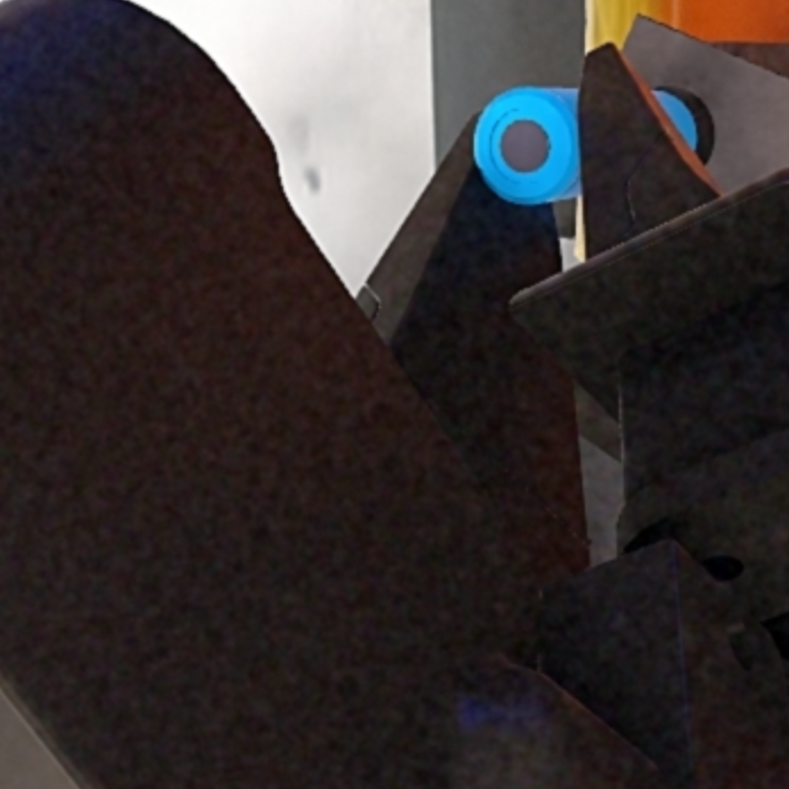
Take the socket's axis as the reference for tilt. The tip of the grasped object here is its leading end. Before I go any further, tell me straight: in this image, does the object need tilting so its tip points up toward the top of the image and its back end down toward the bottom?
No

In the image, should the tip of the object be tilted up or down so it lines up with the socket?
down

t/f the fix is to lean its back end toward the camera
false

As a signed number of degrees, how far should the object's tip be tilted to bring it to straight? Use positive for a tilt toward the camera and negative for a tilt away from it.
+4°

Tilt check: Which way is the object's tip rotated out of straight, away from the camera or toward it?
The tip is rotated 4° away from the camera.

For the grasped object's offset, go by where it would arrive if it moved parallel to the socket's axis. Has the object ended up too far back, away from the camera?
Yes
